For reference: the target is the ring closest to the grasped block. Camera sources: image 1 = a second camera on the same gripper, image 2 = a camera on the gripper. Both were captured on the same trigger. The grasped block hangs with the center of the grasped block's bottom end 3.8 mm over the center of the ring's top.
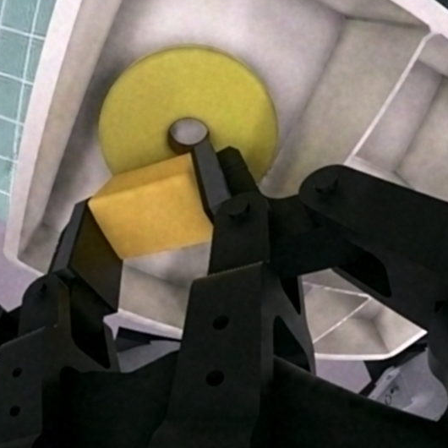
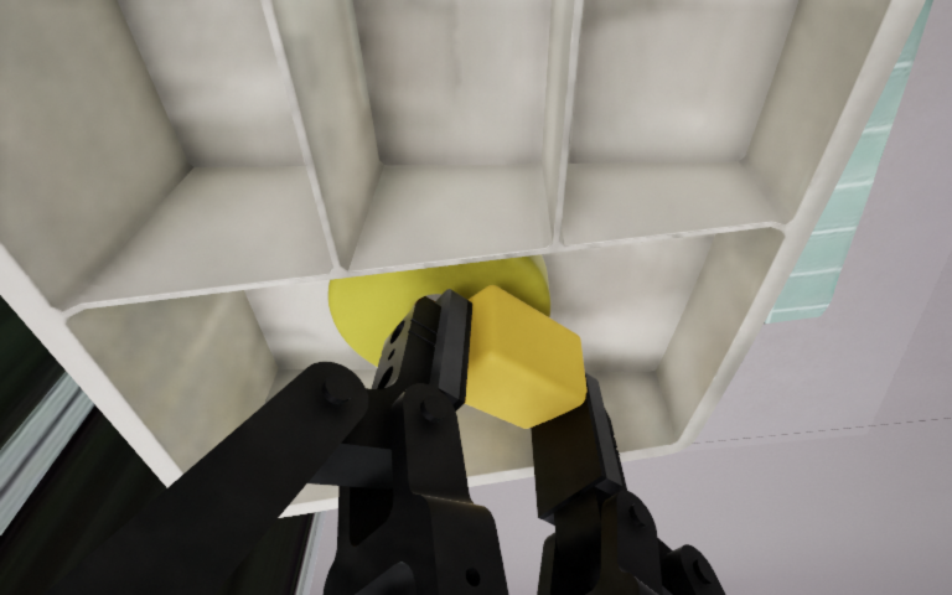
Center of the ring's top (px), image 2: [438, 318]
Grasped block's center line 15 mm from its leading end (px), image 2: [510, 373]
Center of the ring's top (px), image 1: [188, 140]

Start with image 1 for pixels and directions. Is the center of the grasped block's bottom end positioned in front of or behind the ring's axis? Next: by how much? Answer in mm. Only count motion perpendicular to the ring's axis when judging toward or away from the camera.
20 mm behind
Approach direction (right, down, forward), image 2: [0.03, -0.67, 0.74]
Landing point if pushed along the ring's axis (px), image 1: [166, 187]
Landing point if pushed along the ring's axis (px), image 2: [509, 317]
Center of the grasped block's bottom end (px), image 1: [165, 192]
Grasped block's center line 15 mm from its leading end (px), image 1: [154, 211]
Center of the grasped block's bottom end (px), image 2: [509, 327]

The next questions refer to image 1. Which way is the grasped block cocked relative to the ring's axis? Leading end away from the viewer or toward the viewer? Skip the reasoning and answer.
Away
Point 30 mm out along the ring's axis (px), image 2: [428, 402]
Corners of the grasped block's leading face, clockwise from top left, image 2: [434, 319], [492, 279], [582, 334], [523, 364]

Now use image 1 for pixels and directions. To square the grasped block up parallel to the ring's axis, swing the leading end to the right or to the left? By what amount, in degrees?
9 deg left

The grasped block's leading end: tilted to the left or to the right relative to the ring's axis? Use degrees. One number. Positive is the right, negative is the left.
9

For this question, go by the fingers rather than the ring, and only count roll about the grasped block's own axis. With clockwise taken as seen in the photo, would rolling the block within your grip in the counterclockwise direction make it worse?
No
